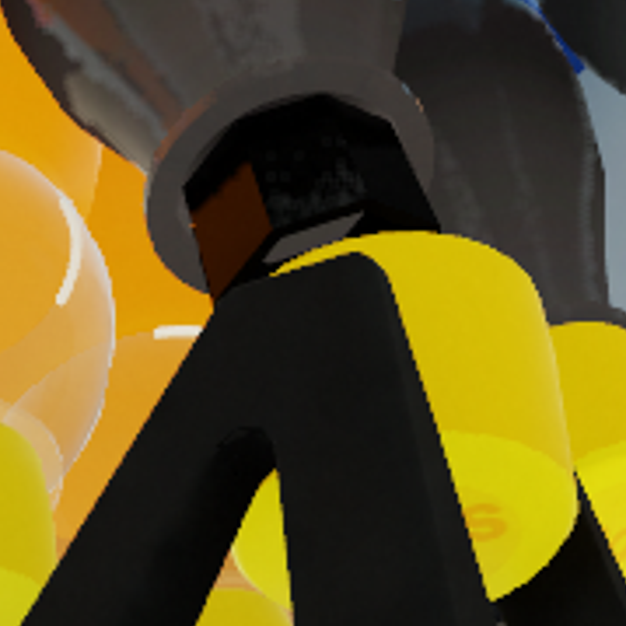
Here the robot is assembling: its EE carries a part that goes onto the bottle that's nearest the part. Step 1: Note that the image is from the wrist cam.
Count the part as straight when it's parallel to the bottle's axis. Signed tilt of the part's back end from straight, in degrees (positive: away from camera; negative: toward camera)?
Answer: +5°

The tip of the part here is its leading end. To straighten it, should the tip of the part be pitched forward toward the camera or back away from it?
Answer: The tip should be pitched back away from the camera.

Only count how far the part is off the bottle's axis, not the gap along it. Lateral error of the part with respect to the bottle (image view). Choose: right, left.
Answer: Right

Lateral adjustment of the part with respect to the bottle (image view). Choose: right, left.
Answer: Left

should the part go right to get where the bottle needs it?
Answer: no

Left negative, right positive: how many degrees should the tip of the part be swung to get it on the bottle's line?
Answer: -14°

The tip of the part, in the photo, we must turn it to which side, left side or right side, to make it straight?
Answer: left

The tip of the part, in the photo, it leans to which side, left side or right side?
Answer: right
